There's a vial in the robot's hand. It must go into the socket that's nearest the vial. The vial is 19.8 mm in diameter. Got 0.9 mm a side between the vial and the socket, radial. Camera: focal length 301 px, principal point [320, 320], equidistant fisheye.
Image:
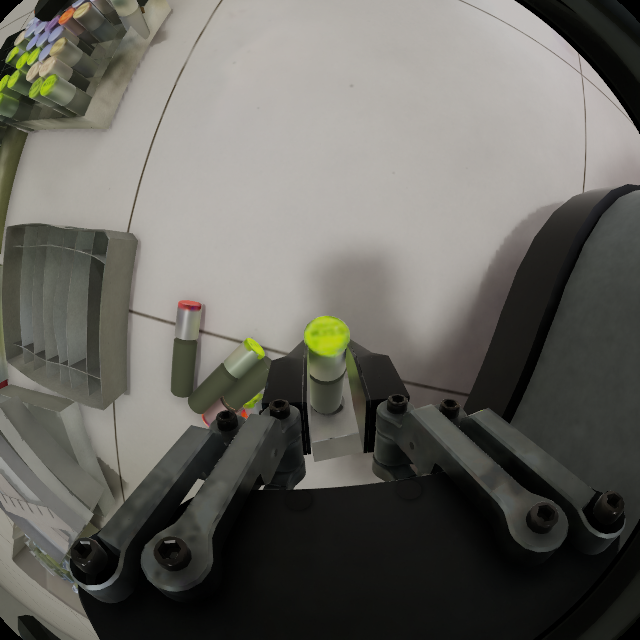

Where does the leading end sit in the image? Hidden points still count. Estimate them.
[325, 400]
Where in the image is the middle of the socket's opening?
[328, 402]
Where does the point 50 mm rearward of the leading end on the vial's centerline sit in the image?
[326, 364]
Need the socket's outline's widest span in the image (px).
33 px
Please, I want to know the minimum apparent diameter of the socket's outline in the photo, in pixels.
26 px
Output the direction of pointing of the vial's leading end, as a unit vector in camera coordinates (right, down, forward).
[0.01, 0.59, 0.81]
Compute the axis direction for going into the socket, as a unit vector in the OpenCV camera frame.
[0.04, 0.80, 0.60]
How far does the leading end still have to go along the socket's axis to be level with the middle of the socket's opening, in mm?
3.9 mm
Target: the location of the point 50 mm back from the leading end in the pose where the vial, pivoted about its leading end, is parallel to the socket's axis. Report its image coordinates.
[322, 341]
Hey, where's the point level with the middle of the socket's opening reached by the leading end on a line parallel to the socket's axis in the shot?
[325, 403]
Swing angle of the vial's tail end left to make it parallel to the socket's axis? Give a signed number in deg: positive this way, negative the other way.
1
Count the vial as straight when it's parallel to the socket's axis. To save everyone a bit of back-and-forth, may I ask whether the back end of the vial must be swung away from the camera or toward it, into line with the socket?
Away
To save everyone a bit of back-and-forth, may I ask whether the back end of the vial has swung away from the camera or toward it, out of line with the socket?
Toward
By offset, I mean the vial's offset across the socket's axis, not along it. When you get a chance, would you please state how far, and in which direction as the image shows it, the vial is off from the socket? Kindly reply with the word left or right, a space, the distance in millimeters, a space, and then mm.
left 1.5 mm
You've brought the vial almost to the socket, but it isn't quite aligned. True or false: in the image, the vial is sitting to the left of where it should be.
True
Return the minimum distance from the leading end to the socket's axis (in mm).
2.0 mm
